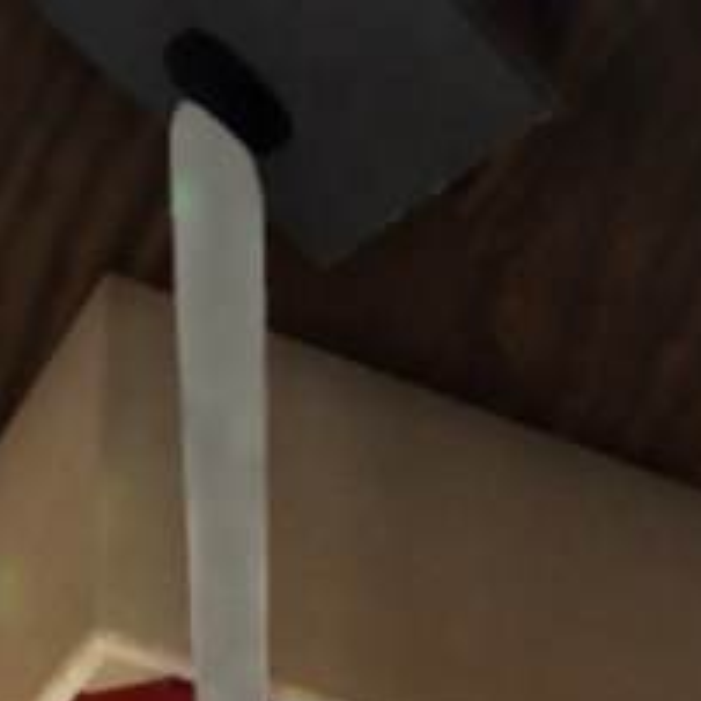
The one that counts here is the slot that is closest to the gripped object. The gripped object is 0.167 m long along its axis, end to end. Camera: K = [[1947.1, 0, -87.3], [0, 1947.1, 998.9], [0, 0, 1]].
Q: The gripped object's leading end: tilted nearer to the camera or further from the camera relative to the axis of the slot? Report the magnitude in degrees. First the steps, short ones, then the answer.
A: Leading end at (215, 134)
50 mm back along its center line: (225, 503)
If it were straight, that would be at (216, 481)
The difference has a component of 23.6 px further from the camera
At about 6.81 px/mm, that's 23.6 / 6.81 = 3.5 mm
Its tail end leans asin(3.5 / 50) = 4° that way, so its leading end points nearer to the camera
=> nearer, 4°
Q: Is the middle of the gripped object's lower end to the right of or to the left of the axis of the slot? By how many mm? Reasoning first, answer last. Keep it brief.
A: Leading end at (215, 134), slot at (229, 94)
Gap along the axis ≈ 9.1 mm
Pushed straight in, it lands at (215, 78)
Its miss has a component of 13.7 px to the left
Scale that way ≈ 8.94 px/mm
Offset = 13.7 / 8.94 = 1.5 mm
=> left, 1.5 mm
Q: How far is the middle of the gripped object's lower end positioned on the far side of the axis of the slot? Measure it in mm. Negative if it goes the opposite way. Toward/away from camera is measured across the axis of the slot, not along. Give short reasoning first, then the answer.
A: Leading end at (215, 134), slot at (229, 94)
Gap along the axis ≈ 9.1 mm
Pushed straight in, it lands at (215, 78)
Its miss has a component of 16.5 px nearer to the camera
Scale that way ≈ 7.63 px/mm
Offset = 16.5 / 7.63 = 2.2 mm
=> -2.2
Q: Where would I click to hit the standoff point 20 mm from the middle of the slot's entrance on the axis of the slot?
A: (230, 218)
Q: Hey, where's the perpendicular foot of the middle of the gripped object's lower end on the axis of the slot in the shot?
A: (229, 149)
